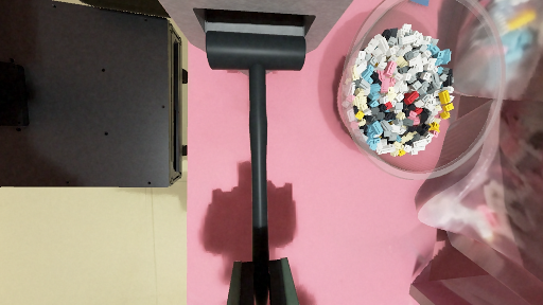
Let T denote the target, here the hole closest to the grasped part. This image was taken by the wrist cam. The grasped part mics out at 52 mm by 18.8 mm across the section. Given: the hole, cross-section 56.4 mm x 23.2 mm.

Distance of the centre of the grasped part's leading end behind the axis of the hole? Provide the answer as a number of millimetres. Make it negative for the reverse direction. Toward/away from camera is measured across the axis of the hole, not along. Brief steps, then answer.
Leading end at x=256, y=34, hole at x=256, y=25
Gap along the axis ≈ 0.7 mm
Pushed straight in, it lands at x=256, y=33
Its miss has a component of 7.3 px away from the viewer
Scale that way ≈ 1.04 px/mm
Offset = 7.3 / 1.04 = 7.0 mm
Answer: 7.0
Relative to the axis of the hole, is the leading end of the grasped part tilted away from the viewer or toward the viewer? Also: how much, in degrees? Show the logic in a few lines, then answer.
If it were straight, the grasped part would be seen about 64° from end-on
It's seen about 64° from end-on
Its tail end leans 64 - 64 = 0°
Answer: 0°
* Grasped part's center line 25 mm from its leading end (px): x=257, y=81
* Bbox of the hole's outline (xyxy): [191, 7, 317, 39]
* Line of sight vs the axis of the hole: 62°
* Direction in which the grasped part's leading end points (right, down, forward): [-0.01, -0.99, -0.14]
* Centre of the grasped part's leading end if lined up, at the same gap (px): x=256, y=27
